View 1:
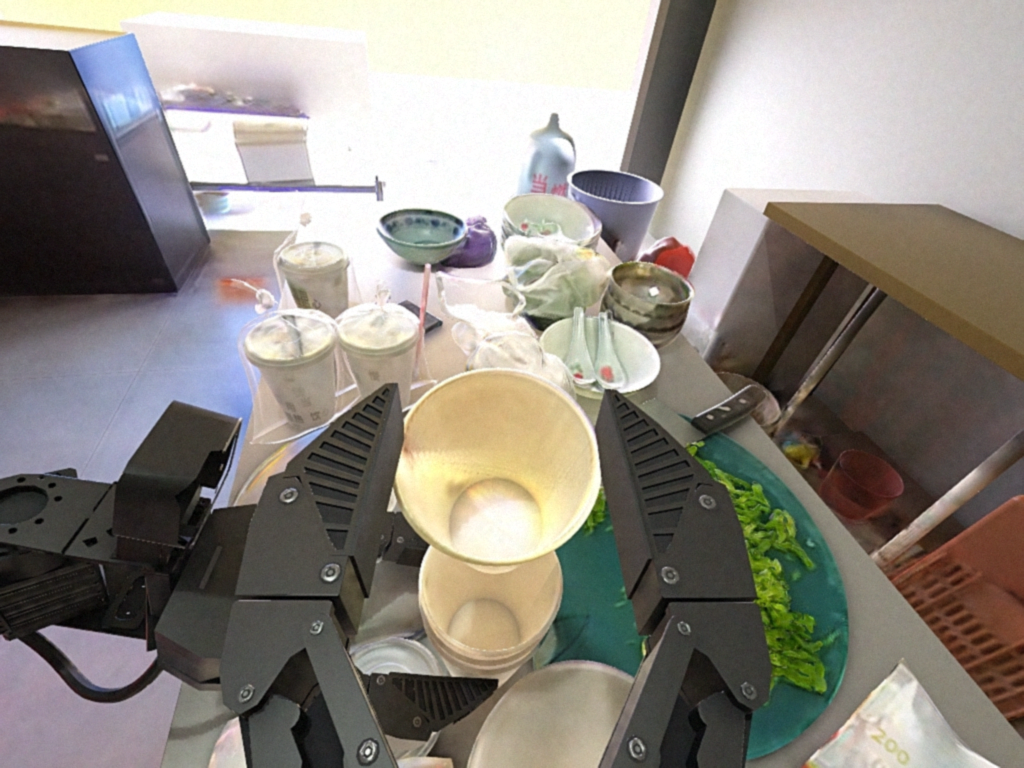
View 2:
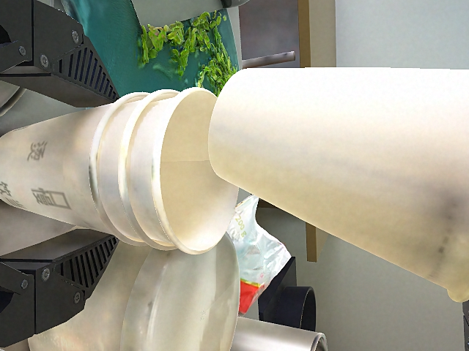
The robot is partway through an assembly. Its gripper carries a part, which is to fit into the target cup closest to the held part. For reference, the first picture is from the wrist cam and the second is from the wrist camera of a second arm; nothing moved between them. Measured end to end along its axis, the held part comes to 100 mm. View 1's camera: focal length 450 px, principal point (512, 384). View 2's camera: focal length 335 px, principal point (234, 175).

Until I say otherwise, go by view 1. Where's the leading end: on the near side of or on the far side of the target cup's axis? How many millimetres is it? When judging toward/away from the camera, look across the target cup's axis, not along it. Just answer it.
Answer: far side, 21.2 mm

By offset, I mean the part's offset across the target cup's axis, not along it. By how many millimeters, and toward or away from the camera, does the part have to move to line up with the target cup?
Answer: 21.2 mm toward the camera.

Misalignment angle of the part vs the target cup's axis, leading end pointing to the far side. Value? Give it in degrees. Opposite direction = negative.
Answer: 16

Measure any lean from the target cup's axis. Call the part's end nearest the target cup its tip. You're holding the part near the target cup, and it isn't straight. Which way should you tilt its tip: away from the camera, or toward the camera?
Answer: toward

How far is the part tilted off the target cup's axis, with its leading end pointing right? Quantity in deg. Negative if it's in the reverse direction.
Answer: 2

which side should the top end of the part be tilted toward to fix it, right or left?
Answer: right
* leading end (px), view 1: (495, 524)
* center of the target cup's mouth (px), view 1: (491, 575)
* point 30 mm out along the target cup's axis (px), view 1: (495, 548)
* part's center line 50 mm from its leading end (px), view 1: (496, 495)
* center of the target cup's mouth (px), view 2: (207, 171)
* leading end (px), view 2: (240, 126)
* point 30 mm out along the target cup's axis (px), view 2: (265, 171)
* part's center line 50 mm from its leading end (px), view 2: (346, 152)
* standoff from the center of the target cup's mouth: 16.8 mm
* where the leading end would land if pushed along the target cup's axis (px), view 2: (208, 127)
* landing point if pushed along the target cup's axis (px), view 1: (493, 539)
